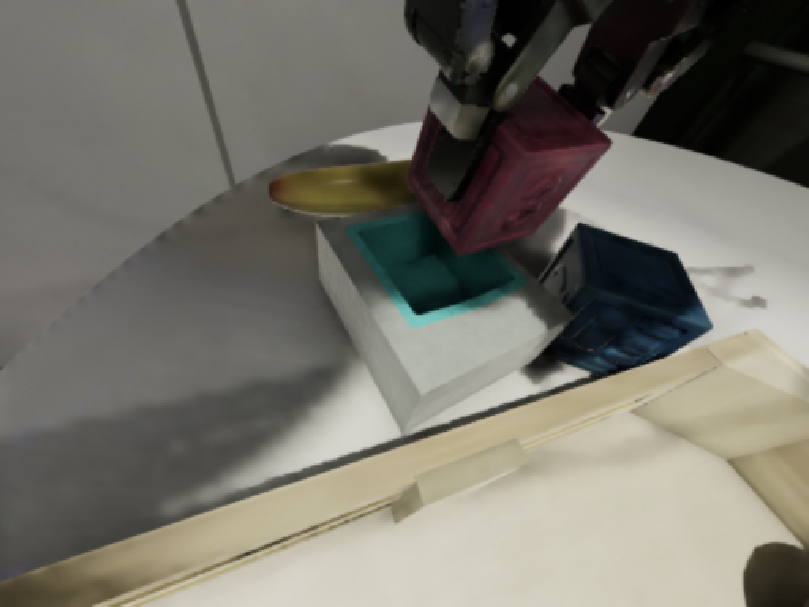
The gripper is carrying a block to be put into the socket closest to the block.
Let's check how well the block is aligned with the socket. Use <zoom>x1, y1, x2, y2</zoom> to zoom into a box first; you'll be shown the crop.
<zoom>230, 0, 630, 400</zoom>
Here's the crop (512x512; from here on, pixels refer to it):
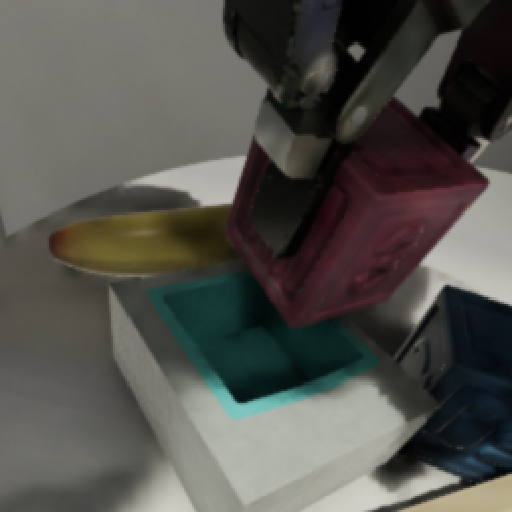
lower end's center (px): (305, 268)
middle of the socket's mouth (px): (262, 327)
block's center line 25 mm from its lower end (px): (335, 215)
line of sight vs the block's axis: 55 degrees
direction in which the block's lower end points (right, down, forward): [-0.26, 0.50, 0.83]
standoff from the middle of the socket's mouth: 9.7 mm
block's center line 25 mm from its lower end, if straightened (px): (327, 208)

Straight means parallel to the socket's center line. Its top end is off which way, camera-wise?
Toward the camera.

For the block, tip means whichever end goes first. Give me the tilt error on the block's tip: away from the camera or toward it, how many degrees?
Away from the camera, 7°

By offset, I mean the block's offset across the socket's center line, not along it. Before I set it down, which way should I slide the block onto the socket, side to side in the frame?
Left

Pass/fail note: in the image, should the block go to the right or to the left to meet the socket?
To the left

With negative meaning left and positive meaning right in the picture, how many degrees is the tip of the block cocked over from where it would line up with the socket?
-8°

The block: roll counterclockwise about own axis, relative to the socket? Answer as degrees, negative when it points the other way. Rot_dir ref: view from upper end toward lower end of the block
1

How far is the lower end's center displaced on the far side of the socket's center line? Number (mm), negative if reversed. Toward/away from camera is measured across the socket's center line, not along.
32.8
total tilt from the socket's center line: 11 degrees
